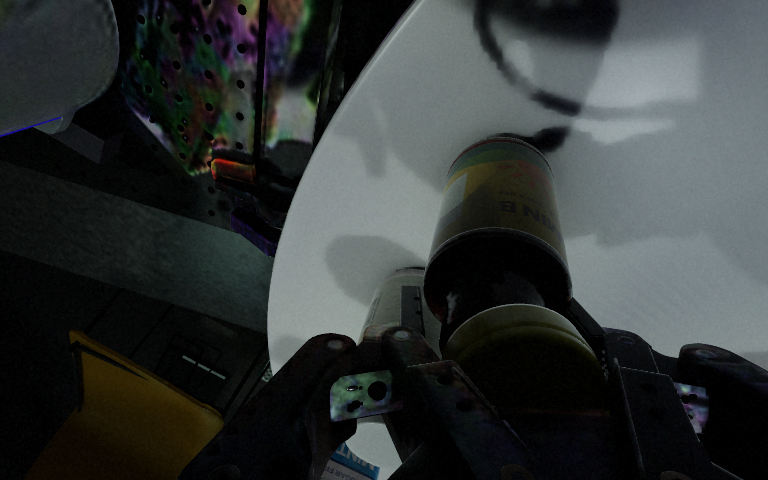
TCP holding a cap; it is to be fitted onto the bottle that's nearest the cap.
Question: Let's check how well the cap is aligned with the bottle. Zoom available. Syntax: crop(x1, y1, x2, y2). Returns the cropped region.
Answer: crop(350, 200, 610, 460)
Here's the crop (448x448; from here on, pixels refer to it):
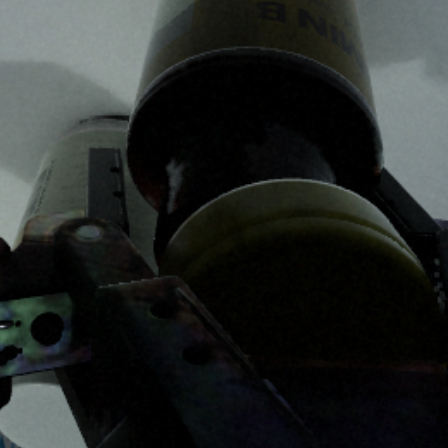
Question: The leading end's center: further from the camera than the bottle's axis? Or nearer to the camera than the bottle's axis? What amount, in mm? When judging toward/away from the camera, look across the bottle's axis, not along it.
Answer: 4.1 mm nearer
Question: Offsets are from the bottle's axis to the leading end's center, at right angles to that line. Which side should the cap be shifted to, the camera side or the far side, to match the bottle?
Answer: The far side, 4.1 mm.
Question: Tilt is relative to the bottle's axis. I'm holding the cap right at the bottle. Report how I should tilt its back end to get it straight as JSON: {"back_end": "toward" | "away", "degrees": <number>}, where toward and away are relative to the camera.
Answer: {"back_end": "away", "degrees": 12}
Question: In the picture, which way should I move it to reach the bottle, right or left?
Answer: left
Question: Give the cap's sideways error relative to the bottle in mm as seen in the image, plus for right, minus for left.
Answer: +5.6 mm
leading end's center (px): (279, 284)
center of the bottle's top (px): (245, 258)
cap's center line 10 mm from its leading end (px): (295, 328)
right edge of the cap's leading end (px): (405, 277)
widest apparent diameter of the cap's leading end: 251 px
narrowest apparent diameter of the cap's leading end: 196 px
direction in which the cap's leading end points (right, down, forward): [0.04, -0.39, 0.92]
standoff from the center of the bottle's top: 8.1 mm
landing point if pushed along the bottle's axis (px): (279, 245)
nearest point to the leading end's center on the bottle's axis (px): (244, 296)
